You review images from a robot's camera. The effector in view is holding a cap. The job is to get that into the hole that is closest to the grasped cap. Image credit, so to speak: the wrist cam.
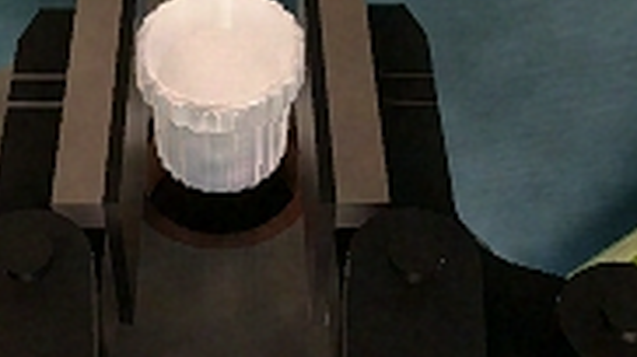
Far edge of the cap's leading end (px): [220, 94]

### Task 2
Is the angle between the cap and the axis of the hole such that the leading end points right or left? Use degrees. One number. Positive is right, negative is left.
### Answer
0.2

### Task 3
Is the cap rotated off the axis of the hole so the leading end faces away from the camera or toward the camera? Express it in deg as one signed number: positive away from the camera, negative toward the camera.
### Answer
0.0
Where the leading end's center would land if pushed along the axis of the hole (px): [221, 198]
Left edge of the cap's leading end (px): [156, 144]
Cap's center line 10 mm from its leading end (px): [220, 89]
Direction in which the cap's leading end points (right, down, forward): [0.05, 0.61, 0.79]

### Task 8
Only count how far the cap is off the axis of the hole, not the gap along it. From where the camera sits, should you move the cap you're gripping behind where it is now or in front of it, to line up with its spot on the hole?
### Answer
Behind
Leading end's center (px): [221, 143]

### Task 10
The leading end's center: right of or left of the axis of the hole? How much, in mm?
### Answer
0.1 mm right
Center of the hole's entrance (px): [220, 168]
